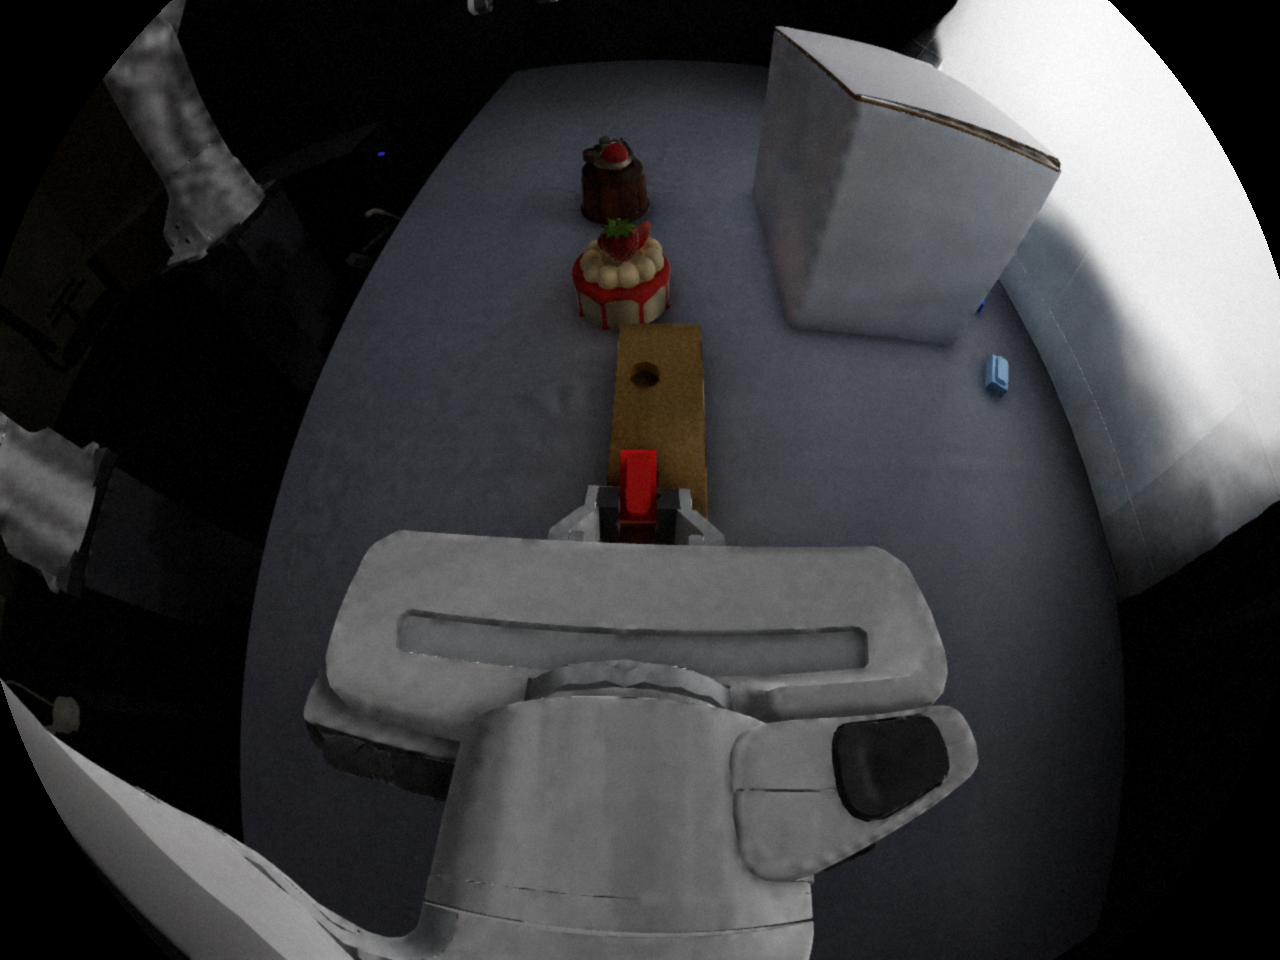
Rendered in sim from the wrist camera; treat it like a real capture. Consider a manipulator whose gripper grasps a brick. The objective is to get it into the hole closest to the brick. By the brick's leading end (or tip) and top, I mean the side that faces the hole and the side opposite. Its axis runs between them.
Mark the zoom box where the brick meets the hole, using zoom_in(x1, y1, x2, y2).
zoom_in(580, 410, 720, 550)
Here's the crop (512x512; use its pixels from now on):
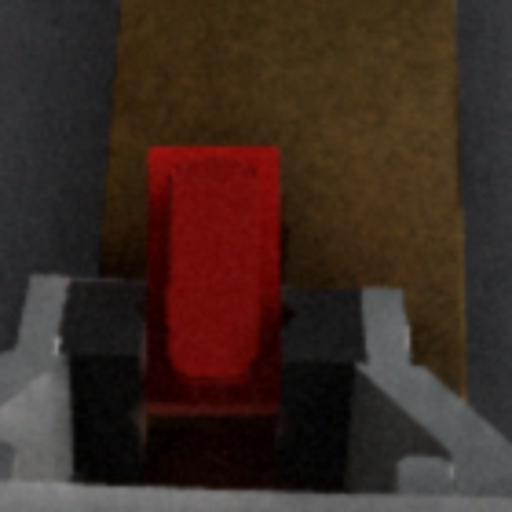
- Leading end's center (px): (214, 288)
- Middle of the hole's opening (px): (216, 307)
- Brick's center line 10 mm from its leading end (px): (213, 273)
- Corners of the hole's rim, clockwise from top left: (155, 191), (288, 194), (282, 431), (141, 427)
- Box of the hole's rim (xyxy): [141, 191, 288, 431]
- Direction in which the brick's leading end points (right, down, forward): [0.01, 0.20, 0.98]
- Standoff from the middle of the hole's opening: 7 mm
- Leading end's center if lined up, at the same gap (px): (215, 285)
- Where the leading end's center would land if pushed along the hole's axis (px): (216, 310)

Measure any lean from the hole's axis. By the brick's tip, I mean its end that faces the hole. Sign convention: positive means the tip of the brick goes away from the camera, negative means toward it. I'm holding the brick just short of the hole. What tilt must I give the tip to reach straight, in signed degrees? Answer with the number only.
-13

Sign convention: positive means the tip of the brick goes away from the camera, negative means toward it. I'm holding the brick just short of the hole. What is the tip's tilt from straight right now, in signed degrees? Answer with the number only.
13

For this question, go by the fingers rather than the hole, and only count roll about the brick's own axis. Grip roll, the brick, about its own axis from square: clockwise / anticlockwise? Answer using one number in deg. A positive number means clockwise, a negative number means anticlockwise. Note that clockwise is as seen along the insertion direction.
-2

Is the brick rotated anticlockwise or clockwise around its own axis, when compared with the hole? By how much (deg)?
Anticlockwise, 2 deg

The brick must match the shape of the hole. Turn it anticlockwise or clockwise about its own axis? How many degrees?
Clockwise, 2 deg
